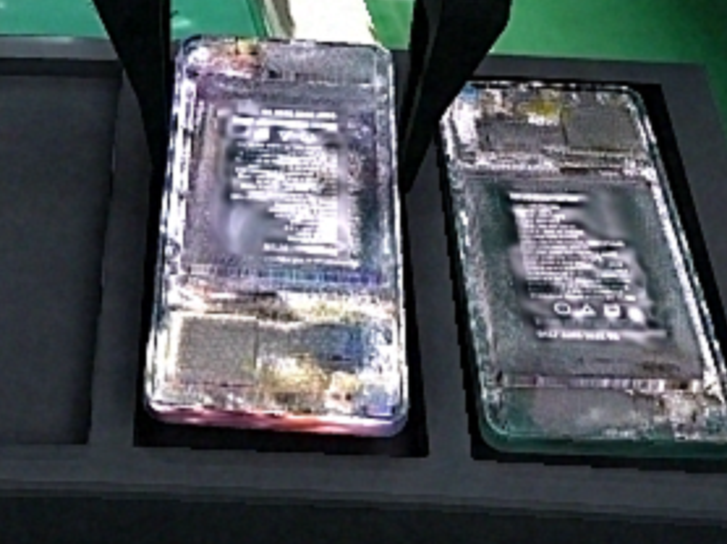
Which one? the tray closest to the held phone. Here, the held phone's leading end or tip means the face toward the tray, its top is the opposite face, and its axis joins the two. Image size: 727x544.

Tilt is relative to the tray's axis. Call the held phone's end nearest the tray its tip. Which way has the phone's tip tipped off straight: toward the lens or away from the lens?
Away from the lens, by 3°.
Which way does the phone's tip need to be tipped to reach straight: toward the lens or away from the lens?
Toward the lens, by 3°.
